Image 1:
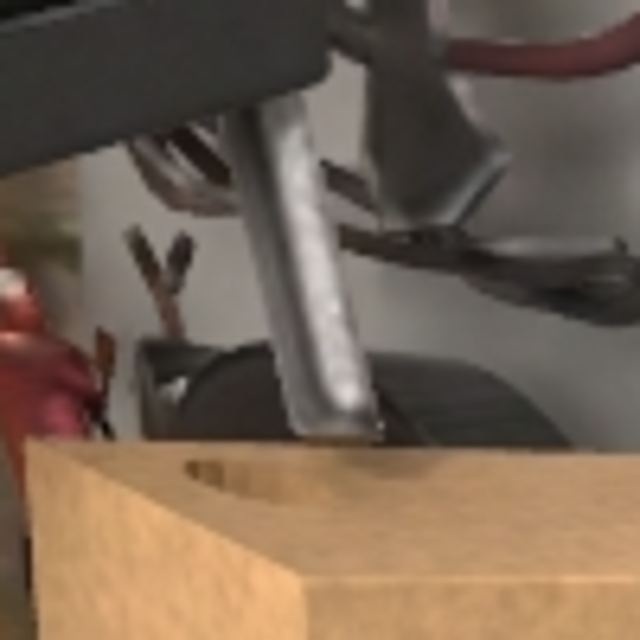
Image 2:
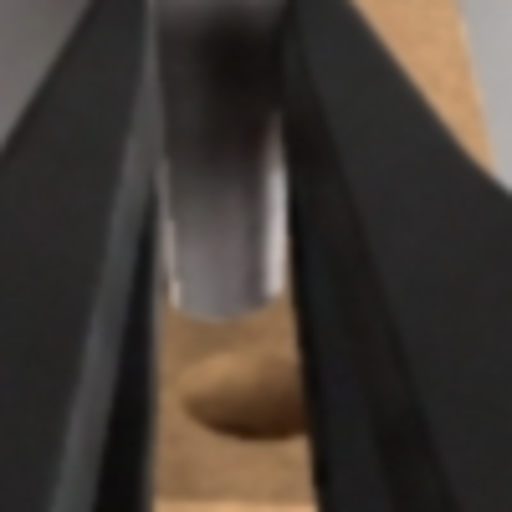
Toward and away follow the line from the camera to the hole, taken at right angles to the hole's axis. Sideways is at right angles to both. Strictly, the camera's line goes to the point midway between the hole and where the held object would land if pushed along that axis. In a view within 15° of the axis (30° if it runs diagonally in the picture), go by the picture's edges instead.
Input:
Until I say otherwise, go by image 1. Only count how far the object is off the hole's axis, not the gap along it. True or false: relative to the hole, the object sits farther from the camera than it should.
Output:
True

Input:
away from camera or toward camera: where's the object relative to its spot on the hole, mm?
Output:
away from camera, 7.1 mm

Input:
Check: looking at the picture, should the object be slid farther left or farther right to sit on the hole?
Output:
Farther left

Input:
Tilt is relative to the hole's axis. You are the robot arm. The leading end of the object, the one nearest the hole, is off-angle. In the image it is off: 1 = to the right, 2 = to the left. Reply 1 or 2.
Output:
1

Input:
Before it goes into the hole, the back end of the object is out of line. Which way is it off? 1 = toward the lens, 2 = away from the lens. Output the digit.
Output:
2

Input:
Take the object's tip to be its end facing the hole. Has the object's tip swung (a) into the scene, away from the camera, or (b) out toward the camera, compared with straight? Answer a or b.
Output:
b

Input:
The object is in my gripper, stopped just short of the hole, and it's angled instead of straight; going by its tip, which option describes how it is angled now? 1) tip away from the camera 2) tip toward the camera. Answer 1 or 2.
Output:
2
